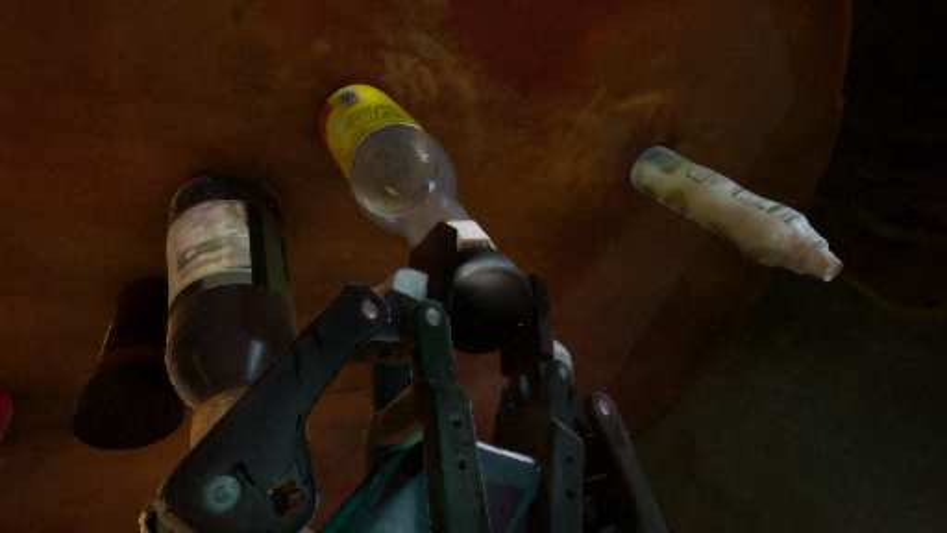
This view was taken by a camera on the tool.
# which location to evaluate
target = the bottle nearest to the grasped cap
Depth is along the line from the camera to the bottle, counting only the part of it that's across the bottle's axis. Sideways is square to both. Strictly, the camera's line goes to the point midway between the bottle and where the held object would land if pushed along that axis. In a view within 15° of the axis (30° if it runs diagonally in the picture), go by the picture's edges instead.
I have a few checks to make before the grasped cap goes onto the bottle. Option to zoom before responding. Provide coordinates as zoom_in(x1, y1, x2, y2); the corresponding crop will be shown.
zoom_in(410, 210, 600, 400)
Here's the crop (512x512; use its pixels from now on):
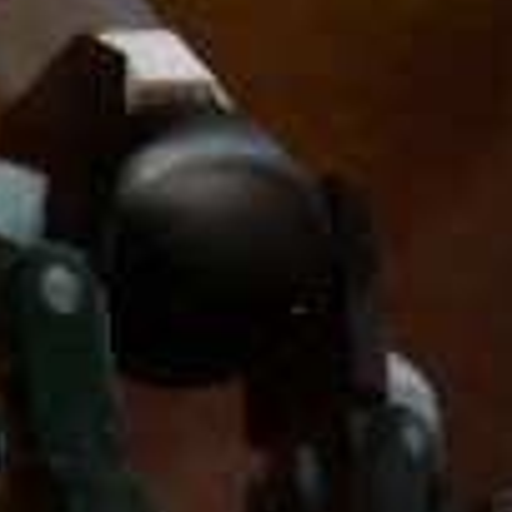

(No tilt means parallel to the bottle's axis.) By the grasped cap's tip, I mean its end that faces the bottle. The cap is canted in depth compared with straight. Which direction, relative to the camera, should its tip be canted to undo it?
Toward the camera

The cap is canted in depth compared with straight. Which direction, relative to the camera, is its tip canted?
Away from the camera

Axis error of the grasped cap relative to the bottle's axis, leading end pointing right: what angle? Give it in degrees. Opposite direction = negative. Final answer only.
+2

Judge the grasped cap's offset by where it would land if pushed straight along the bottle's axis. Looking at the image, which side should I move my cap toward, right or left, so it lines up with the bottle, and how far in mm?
Right, 3 mm

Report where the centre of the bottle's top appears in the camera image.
[156, 159]

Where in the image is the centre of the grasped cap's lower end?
[171, 214]

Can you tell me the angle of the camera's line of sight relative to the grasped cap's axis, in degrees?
32

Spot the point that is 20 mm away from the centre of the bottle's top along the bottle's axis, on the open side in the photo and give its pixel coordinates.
[219, 241]

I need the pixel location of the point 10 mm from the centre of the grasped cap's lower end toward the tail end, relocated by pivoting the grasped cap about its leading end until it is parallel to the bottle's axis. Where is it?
[203, 257]

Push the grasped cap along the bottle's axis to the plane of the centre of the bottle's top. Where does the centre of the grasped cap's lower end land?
[140, 171]
